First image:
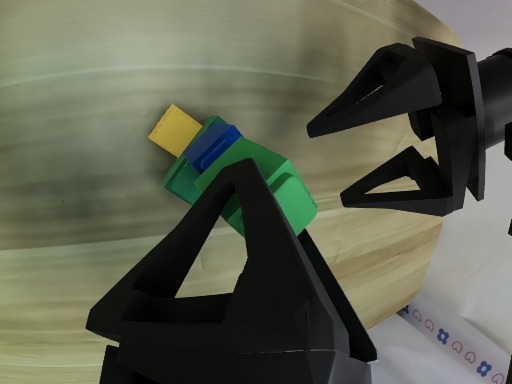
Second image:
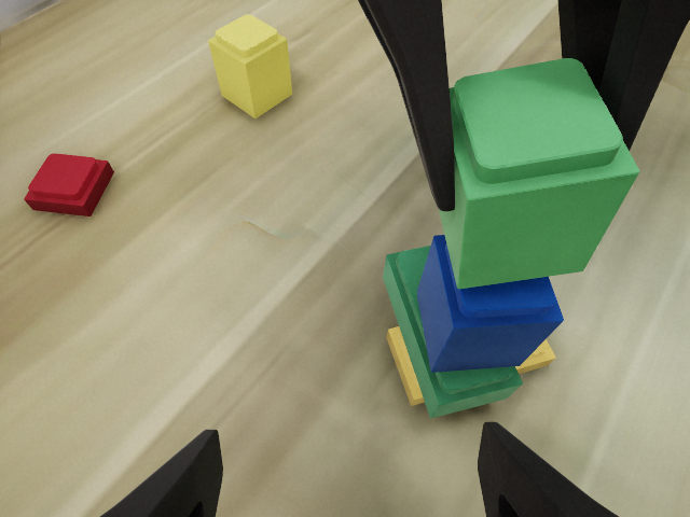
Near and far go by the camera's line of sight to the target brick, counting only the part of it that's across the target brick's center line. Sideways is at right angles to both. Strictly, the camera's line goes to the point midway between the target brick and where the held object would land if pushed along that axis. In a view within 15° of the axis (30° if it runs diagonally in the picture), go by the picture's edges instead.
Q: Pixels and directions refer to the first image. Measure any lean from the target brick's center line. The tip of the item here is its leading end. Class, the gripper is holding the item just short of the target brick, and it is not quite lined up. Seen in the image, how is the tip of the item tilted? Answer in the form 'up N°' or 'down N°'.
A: up 7°

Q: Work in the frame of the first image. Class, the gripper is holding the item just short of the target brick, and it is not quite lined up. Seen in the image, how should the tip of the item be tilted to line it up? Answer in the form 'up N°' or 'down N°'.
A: down 7°

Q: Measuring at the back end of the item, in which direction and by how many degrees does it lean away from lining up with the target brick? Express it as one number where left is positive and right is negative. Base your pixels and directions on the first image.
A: -7°

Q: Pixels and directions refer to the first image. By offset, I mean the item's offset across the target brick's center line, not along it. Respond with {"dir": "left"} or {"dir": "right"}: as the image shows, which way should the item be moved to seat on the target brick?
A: {"dir": "right"}

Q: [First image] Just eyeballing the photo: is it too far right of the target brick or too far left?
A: It's too far left.

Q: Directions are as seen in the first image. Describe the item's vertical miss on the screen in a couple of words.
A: Too far down

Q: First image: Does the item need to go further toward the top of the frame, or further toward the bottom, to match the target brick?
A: Further toward the top
